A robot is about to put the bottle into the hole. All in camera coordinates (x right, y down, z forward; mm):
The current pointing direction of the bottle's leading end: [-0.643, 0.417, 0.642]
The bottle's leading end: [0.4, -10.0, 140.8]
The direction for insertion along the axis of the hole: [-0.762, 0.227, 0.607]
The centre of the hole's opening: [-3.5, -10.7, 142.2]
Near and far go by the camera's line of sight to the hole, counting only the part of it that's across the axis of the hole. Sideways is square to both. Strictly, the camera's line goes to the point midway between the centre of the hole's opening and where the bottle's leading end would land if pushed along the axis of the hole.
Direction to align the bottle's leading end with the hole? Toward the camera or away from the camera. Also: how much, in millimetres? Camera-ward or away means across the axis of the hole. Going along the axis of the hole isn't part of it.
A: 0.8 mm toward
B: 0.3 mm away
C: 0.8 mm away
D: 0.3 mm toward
A
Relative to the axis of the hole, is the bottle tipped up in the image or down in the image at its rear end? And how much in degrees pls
13 deg up
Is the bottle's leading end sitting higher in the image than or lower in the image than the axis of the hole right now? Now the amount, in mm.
1.9 mm lower
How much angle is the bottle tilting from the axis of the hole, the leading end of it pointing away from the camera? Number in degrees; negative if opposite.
3
